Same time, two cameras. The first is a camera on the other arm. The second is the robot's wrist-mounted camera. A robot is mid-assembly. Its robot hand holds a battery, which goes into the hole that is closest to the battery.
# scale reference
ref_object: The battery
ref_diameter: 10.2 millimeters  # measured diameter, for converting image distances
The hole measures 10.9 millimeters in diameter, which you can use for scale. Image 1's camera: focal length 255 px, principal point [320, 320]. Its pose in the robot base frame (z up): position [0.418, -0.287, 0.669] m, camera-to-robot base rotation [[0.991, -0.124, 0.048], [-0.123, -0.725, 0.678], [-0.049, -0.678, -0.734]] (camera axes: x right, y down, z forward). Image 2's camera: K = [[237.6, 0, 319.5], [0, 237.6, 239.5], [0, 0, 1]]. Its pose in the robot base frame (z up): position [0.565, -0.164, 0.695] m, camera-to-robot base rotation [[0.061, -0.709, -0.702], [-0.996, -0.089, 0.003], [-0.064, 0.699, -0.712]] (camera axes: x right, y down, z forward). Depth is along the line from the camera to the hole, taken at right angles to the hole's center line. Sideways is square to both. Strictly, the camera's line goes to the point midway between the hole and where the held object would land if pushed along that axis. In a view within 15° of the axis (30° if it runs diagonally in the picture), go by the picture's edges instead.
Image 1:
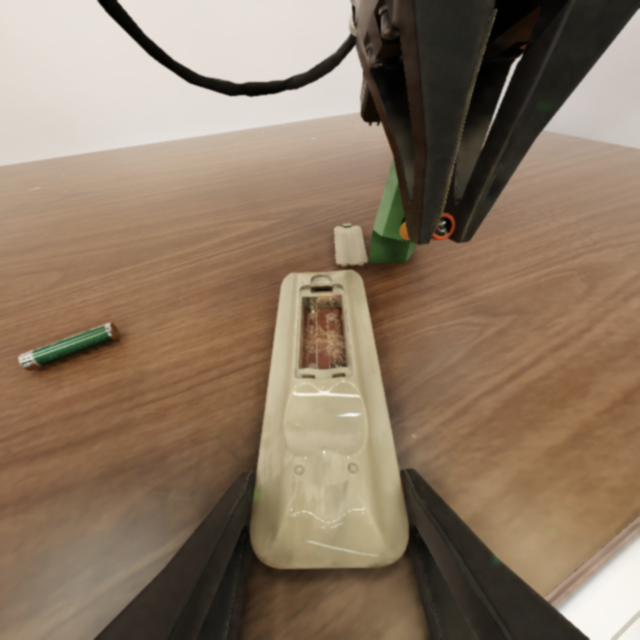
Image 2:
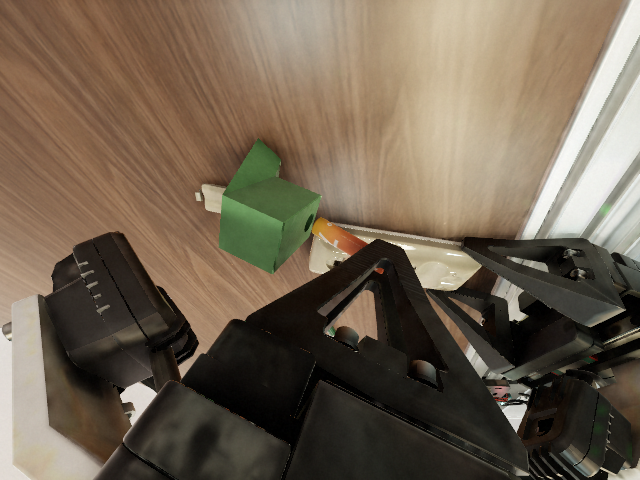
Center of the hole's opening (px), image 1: [410, 224]
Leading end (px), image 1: [408, 230]
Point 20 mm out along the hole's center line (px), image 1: [422, 229]
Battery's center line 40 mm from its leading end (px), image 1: [439, 227]
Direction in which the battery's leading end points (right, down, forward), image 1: [0.01, -0.30, 0.95]
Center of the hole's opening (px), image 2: [309, 222]
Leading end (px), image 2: [316, 224]
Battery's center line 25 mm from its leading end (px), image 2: [355, 247]
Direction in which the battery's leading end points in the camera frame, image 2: [-0.82, -0.49, 0.29]
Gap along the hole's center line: 3.6 mm
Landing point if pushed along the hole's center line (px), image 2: [310, 222]
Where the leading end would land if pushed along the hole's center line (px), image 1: [406, 229]
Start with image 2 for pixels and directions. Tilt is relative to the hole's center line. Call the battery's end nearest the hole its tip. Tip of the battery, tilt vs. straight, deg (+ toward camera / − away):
-7.2°
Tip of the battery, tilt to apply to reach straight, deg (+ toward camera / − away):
7.2°
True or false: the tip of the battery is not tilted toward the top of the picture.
False
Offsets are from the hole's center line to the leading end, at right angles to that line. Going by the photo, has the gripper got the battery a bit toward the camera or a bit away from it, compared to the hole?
A bit away from the camera, 3.3 mm.
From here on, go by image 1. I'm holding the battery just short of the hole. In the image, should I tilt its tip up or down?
Up
